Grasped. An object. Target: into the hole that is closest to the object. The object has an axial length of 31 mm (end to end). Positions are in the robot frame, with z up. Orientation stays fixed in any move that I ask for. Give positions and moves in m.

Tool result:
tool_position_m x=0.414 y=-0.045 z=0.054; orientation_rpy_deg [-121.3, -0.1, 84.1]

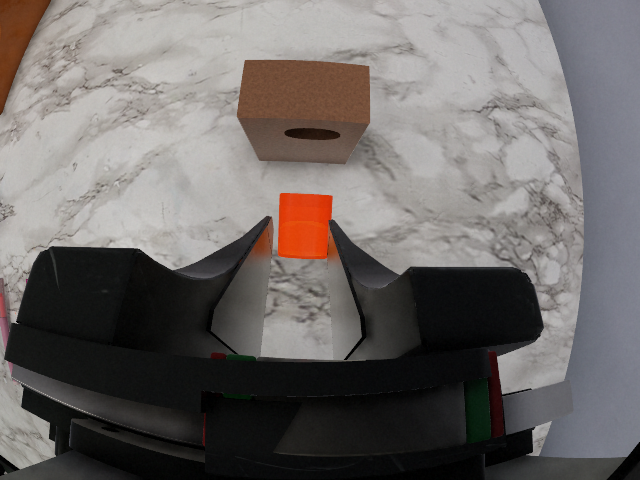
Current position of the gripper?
x=0.414 y=-0.045 z=0.054
